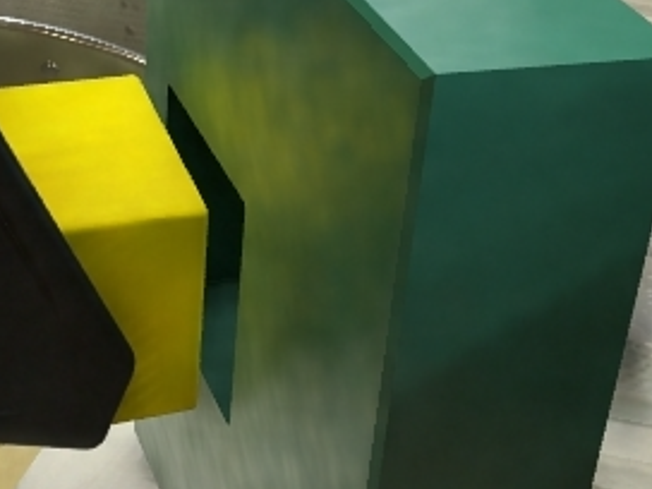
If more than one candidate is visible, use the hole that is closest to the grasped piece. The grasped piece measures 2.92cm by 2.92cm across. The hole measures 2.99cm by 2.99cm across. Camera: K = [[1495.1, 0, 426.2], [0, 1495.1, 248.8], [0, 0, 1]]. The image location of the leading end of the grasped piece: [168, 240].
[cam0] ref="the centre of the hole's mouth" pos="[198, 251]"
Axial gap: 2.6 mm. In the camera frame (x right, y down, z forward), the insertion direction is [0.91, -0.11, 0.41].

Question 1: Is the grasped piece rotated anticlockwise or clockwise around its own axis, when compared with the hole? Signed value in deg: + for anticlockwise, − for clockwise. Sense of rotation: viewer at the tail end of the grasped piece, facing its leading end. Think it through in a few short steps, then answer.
Across its leading end, its midline runs from [164, 333] to [171, 137]
Matched to the hole, that would run from [167, 339] to [168, 131]
So it's rolled about 5° clockwise
Answer: -5
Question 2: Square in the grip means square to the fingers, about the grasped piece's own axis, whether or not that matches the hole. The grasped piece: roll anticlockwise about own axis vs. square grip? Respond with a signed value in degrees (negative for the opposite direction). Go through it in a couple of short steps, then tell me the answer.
Across its leading end, its midline runs from [164, 333] to [171, 137]
Square in the fingers, that would run from [170, 345] to [165, 126]
So it's rolled about 10° clockwise
Answer: -10
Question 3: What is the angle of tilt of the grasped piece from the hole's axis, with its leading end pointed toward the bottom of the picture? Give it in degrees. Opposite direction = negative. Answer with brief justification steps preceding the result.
Leading end at [168, 240]
10 mm back along its center line: [84, 252]
If it were straight, that would be at [84, 249]
The difference has a component of 2.6 px toward the bottom of the picture
At about 8.58 px/mm, that's 2.6 / 8.58 = 0.3 mm
Its tail end leans asin(0.3 / 10) = 2° that way, so its leading end points toward the top of the picture
Answer: -2
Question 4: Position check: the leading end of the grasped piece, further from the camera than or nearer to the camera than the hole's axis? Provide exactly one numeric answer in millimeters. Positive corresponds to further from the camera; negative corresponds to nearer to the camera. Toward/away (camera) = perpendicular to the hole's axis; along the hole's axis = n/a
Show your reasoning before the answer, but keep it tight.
Leading end at [168, 240], hole at [198, 251]
Gap along the axis ≈ 2.6 mm
Pushed straight in, it lands at [189, 237]
Its miss has a component of 7.1 px further from the camera
Scale that way ≈ 2.24 px/mm
Offset = 7.1 / 2.24 = 3.2 mm
Answer: 3.2
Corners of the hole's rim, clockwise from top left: [168, 81], [245, 204], [229, 428], [159, 289]
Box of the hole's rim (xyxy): [159, 81, 245, 428]
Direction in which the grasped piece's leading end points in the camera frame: [0.91, -0.14, 0.40]
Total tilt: 2°
